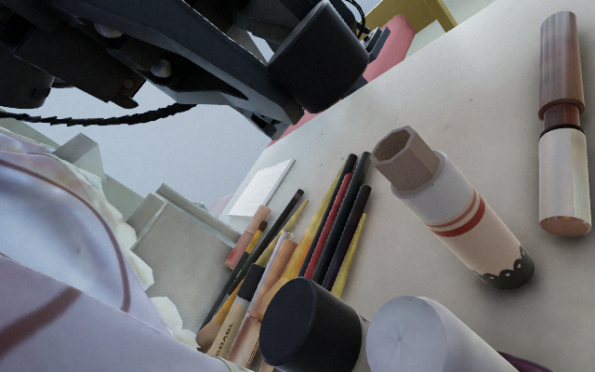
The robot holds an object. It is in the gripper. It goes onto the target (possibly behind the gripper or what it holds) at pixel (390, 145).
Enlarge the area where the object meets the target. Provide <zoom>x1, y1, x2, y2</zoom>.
<zoom>270, 0, 480, 210</zoom>
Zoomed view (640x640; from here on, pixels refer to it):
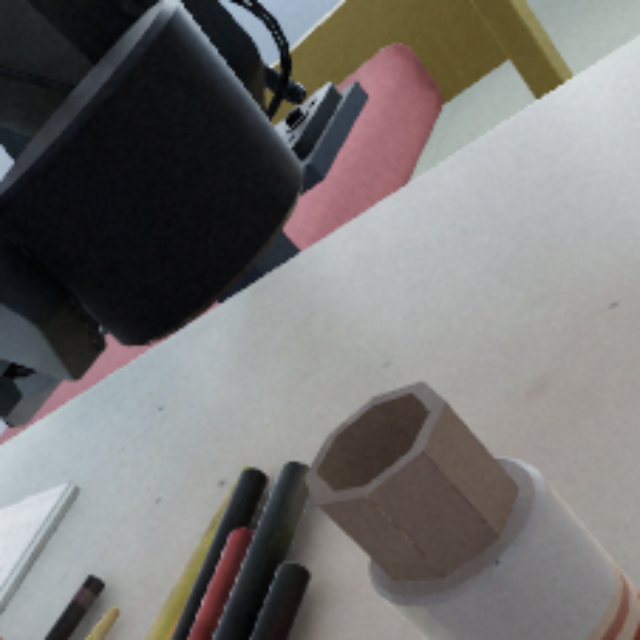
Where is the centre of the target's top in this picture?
[369, 442]
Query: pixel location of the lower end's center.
[208, 260]
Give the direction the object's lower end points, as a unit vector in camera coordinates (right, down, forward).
[0.70, 0.57, 0.42]
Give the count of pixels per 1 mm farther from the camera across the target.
5.0
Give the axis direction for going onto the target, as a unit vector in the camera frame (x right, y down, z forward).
[0.73, 0.59, 0.35]
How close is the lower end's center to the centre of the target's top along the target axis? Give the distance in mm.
23.7 mm
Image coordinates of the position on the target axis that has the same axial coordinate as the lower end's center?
[201, 262]
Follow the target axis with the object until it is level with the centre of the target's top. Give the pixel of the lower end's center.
[378, 444]
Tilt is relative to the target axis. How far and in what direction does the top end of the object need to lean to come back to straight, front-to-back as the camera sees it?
4° away from the camera
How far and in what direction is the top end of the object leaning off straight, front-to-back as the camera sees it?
4° toward the camera
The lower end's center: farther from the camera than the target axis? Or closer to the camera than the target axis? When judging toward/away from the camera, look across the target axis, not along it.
closer
